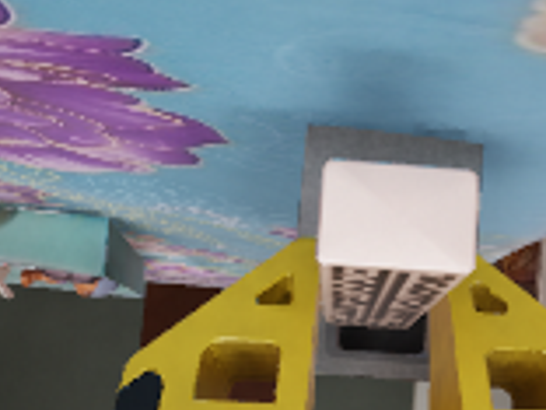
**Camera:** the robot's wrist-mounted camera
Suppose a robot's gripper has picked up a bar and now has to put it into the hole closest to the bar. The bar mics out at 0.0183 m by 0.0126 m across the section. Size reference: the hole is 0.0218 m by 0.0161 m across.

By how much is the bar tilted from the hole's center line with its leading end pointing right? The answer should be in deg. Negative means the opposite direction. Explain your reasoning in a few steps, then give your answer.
Leading end at (367, 297)
50 mm back along its center line: (381, 258)
If it were straight, that would be at (370, 279)
The difference has a component of 10.8 px right
At about 6.65 px/mm, that's 10.8 / 6.65 = 1.6 mm
Its rear end leans asin(1.6 / 50) = 2° that way, so its leading end points left
=> -2
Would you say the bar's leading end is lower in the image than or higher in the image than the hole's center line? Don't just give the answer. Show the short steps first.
Leading end at (367, 297), hole at (387, 317)
Gap along the axis ≈ 5.2 mm
Pushed straight in, it lands at (367, 298)
Its miss has a component of 18.5 px up in the image
Scale that way ≈ 4.57 px/mm
Offset = 18.5 / 4.57 = 4.0 mm
=> Higher
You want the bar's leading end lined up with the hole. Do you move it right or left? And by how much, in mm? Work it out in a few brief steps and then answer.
Leading end at (367, 297), hole at (387, 317)
Gap along the axis ≈ 5.2 mm
Pushed straight in, it lands at (367, 298)
Its miss has a component of 19.9 px left
Scale that way ≈ 4.57 px/mm
Offset = 19.9 / 4.57 = 4.4 mm
=> Right, 4.4 mm
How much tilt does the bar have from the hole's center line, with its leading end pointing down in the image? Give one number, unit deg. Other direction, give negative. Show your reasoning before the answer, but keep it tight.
Leading end at (367, 297)
50 mm back along its center line: (381, 258)
If it were straight, that would be at (370, 279)
The difference has a component of 20.7 px up in the image
At about 6.63 px/mm, that's 20.7 / 6.63 = 3.1 mm
Its rear end leans asin(3.1 / 50) = 4° that way, so its leading end points down in the image
=> 4
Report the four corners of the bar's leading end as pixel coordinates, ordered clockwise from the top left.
(328, 265), (411, 271), (407, 329), (324, 323)
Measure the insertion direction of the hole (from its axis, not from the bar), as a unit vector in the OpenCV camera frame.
[-0.06, 0.14, 0.99]
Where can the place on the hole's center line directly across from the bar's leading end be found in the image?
(388, 316)
